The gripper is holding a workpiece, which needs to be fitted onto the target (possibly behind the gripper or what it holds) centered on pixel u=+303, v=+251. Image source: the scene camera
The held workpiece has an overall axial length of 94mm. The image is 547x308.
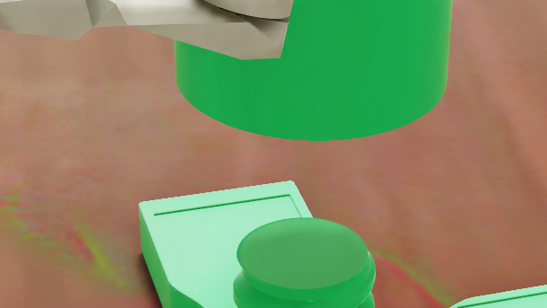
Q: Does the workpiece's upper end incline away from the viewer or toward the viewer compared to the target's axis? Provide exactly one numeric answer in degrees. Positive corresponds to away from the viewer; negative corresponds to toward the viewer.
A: -0.4
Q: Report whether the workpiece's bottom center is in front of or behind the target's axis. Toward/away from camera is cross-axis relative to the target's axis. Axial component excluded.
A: Behind
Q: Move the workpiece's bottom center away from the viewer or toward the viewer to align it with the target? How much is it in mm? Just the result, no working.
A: Toward, 1.3 mm
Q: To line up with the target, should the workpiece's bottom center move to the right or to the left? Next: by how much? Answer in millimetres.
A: Left, 1.4 mm
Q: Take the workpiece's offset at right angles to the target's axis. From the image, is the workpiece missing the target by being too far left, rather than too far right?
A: No
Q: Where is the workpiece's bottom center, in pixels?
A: (311, 72)
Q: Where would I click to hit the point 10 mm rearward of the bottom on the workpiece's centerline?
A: (313, 14)
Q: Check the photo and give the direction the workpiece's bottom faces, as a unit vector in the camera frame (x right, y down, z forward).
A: [-0.05, 0.83, 0.55]
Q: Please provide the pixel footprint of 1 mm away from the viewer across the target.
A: 3.3
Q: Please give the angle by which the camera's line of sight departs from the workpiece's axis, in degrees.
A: 62.3 deg
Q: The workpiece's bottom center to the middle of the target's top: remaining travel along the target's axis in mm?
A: 32.2 mm
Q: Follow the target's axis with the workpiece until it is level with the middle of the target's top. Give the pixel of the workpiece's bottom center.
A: (311, 247)
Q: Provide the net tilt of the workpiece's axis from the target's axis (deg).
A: 1.3 deg
